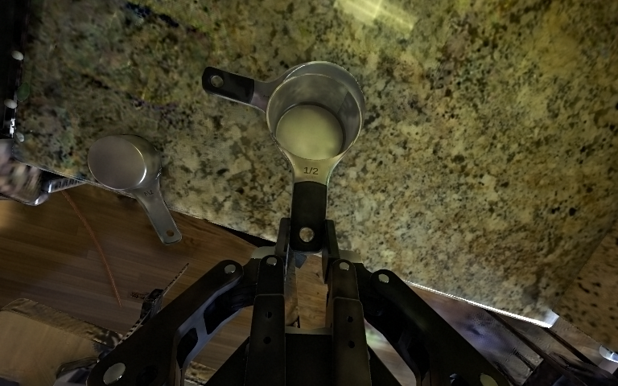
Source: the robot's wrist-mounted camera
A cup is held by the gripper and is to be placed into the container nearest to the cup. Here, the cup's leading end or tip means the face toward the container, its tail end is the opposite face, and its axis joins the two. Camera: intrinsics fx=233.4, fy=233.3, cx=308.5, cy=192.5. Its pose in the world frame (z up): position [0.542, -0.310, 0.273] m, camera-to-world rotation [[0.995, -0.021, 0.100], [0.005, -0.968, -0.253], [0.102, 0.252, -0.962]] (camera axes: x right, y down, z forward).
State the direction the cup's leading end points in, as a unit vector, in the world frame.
[0.00, -0.43, -0.90]
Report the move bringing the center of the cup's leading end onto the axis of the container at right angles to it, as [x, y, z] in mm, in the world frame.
[10.5, 20.5, 0.0]
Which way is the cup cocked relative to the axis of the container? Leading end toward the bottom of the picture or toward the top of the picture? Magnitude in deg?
down, 25°
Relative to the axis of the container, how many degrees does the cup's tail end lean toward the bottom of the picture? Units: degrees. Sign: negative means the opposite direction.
-25
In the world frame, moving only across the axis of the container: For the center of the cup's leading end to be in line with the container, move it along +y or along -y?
+y
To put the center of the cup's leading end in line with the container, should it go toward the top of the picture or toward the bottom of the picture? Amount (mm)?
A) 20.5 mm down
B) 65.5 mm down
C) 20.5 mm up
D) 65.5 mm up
C
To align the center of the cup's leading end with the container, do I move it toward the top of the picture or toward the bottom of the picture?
up
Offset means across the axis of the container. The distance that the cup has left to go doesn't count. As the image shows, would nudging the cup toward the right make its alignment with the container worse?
No
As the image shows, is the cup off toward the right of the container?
No
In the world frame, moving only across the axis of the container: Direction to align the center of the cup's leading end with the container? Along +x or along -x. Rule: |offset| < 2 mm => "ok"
+x
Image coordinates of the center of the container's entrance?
(320, 112)
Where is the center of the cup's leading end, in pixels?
(310, 135)
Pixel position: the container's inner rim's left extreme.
(274, 112)
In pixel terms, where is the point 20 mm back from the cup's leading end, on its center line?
(312, 125)
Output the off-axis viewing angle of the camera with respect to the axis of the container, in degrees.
9°
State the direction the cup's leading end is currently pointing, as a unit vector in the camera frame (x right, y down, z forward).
[-0.10, 0.19, 0.98]
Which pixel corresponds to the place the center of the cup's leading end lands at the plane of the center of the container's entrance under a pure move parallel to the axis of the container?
(308, 135)
